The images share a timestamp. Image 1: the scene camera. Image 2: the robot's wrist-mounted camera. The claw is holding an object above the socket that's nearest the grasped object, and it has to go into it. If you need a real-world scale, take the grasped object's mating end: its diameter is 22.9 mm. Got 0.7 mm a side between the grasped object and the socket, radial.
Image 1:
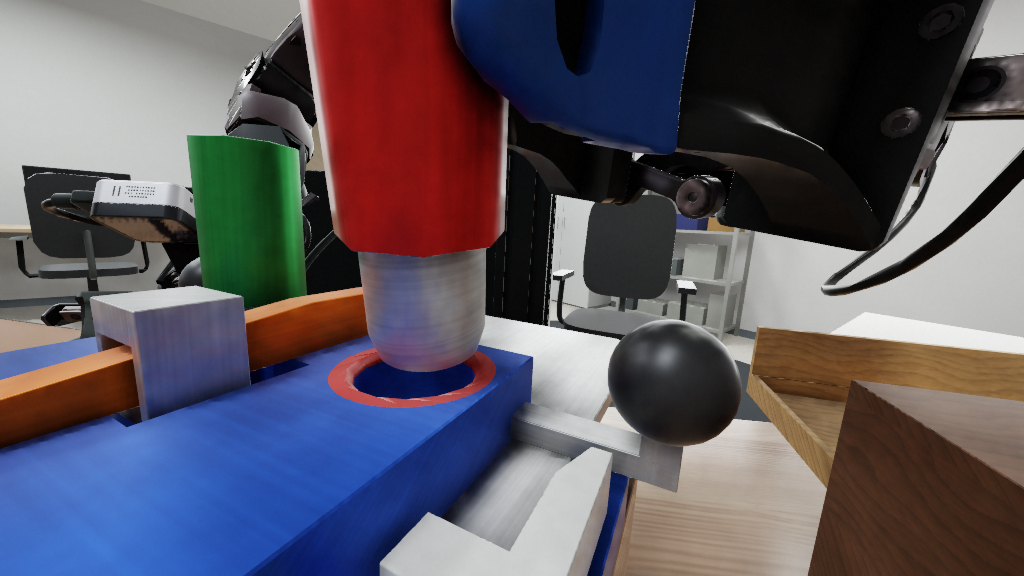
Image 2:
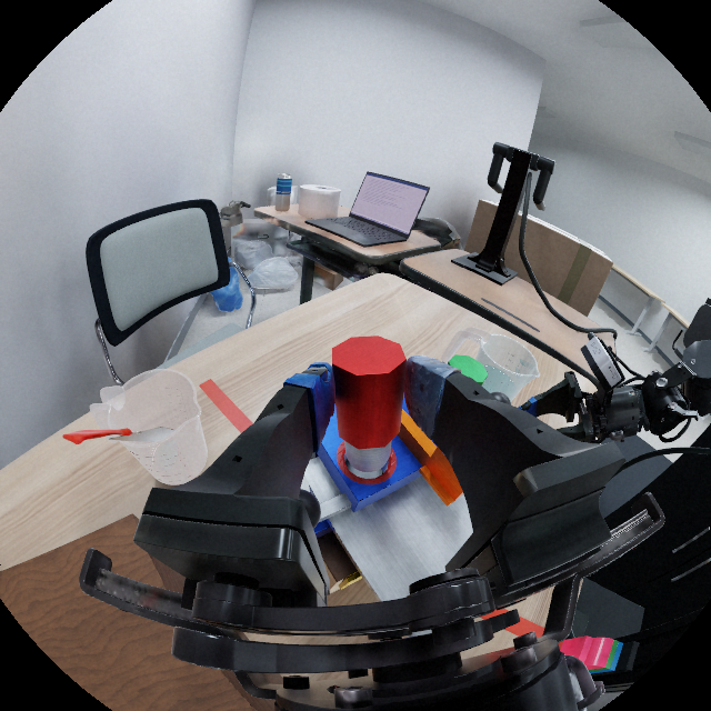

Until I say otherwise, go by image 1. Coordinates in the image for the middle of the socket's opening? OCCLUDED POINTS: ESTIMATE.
(416, 367)
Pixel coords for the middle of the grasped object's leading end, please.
(429, 344)
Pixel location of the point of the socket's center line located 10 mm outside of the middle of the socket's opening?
(416, 321)
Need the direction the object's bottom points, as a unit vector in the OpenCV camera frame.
[-0.04, 0.92, 0.38]
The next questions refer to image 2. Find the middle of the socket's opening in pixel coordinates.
(367, 457)
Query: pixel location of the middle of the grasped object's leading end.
(367, 456)
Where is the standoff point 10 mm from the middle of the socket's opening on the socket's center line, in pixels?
(370, 447)
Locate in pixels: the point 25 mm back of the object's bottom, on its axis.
(368, 423)
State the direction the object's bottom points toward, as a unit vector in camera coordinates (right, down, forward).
[0.03, 0.85, 0.53]
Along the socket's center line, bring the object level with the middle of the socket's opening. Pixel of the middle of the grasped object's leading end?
(366, 461)
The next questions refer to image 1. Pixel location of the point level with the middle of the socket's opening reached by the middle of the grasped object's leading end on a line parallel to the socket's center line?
(429, 366)
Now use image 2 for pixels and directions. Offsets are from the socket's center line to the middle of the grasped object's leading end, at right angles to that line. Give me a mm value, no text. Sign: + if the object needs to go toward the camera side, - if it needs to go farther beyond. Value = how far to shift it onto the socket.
-3
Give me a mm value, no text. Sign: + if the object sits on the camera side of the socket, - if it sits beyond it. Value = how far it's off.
3
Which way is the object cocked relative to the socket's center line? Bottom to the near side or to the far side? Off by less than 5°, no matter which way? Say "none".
none
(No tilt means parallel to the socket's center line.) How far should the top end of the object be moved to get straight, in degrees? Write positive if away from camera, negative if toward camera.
-3°
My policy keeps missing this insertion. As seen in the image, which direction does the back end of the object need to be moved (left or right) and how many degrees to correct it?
Right, 12 degrees
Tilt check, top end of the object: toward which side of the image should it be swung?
Right
